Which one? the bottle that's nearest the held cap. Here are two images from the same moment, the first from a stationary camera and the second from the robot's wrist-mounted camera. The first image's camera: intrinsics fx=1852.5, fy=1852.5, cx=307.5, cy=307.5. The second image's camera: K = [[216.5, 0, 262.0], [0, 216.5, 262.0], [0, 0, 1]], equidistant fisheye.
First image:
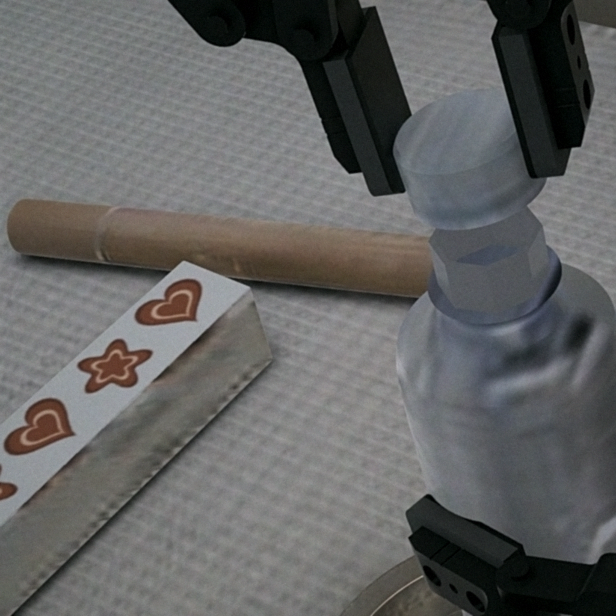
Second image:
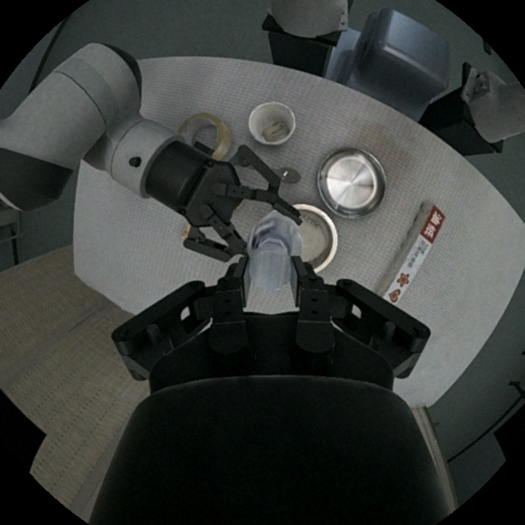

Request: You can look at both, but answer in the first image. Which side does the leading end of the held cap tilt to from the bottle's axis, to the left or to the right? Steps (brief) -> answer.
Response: Leading end at [479, 187]
10 mm back along its center line: [467, 150]
If it were straight, that would be at [472, 151]
The difference has a component of 4.3 px to the left
At about 4.57 px/mm, that's 4.3 / 4.57 = 0.9 mm
Its tail end leans asin(0.9 / 10) = 5° that way, so its leading end points to the right
So: right
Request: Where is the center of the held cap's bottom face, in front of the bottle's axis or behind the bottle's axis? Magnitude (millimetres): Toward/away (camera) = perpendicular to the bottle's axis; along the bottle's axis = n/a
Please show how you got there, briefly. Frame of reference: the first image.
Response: The first image: leading end at [479, 187], bottle at [485, 233]
The second image: leading end at [270, 263], bottle at [271, 256]
Let g be the gap along the axis, d the offset away from the first image's camera, and s the offset to the right in the first image
s ≈ 0.7 mm
In the first image it looks 10.3 mm out along the axis: 0.78 g + 0.62 d = 10.3
In the second image it looks 0.8 mm across the axis (right is positive): 0.58 d - 0.81 s = 0.8
Solving: g = 11.3 mm, d = 2.4 mm
So: behind, 2.4 mm
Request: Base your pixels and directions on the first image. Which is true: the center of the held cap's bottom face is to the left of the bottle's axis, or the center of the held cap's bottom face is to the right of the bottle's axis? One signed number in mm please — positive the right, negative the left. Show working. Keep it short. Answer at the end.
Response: Leading end at [479, 187], bottle at [485, 233]
Gap along the axis ≈ 11.2 mm
Pushed straight on, it lands at [487, 225]
Its miss has a component of 3.3 px to the right
Scale that way ≈ 4.43 px/mm
Offset = 3.3 / 4.43 = 0.7 mm
So: 0.7
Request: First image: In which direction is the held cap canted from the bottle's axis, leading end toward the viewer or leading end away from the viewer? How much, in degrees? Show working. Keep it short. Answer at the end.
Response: If it were straight, the held cap would be seen about 53° from end-on
It's seen about 58° from end-on
Its tail end leans 58 - 53 = 5° away from the viewer, so its leading end points toward the viewer
So: toward, 5°
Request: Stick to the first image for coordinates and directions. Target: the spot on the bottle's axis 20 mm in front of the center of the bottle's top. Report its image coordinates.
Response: [471, 163]
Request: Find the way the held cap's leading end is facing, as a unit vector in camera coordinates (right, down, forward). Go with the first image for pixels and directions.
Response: [0.31, 0.77, 0.56]
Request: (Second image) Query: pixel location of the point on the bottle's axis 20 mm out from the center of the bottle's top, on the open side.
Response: [268, 263]
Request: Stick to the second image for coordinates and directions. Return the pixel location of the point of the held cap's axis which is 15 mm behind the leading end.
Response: [270, 271]
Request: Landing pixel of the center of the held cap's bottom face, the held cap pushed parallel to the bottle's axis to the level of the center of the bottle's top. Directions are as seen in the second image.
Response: [271, 259]
